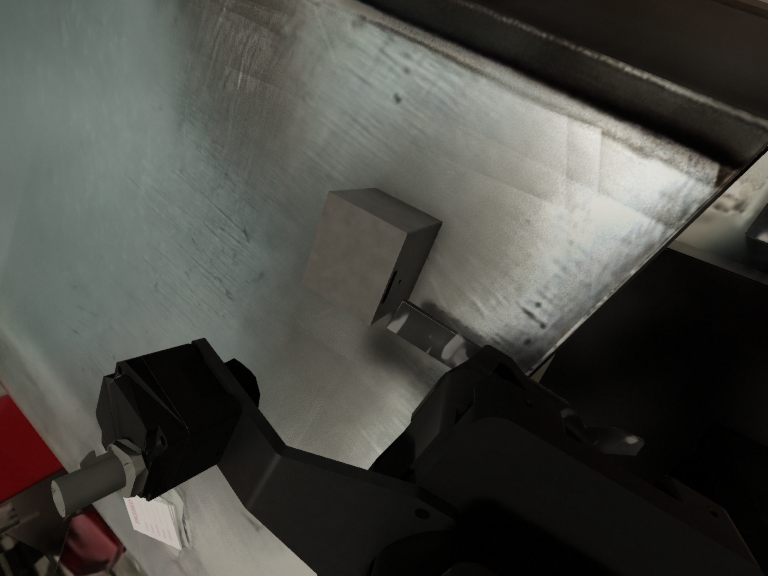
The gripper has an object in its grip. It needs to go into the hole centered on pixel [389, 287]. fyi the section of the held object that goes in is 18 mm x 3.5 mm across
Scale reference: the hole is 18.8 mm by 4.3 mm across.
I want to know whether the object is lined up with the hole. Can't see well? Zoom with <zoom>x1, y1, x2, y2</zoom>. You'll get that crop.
<zoom>340, 230, 510, 400</zoom>
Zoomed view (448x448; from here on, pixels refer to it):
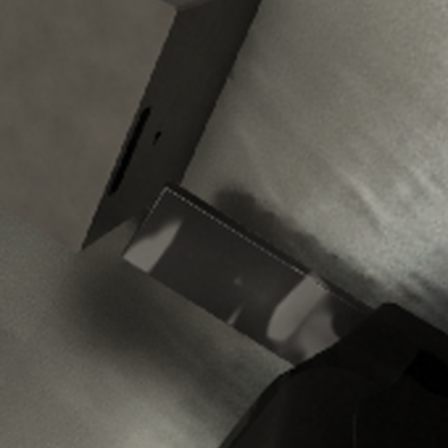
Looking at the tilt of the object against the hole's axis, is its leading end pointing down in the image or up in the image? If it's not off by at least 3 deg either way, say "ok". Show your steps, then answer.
Leading end at [143, 218]
30 mm back along its center line: [284, 306]
If it were straight, that would be at [286, 305]
The difference has a component of 2.7 px down in the image
At about 5.63 px/mm, that's 2.7 / 5.63 = 0.5 mm
Its rear end leans asin(0.5 / 30) = 1° that way, so its leading end points up in the image
=> ok
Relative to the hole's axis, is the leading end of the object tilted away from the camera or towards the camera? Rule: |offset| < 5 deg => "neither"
towards
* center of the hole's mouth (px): [129, 152]
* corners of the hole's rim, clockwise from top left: [142, 110], [152, 105], [117, 191], [106, 197]
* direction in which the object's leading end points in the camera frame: [-0.85, -0.53, 0.05]
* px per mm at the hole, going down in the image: 5.5
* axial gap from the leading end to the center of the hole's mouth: 7.6 mm
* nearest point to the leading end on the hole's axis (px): [164, 172]
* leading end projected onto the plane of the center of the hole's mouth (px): [109, 197]
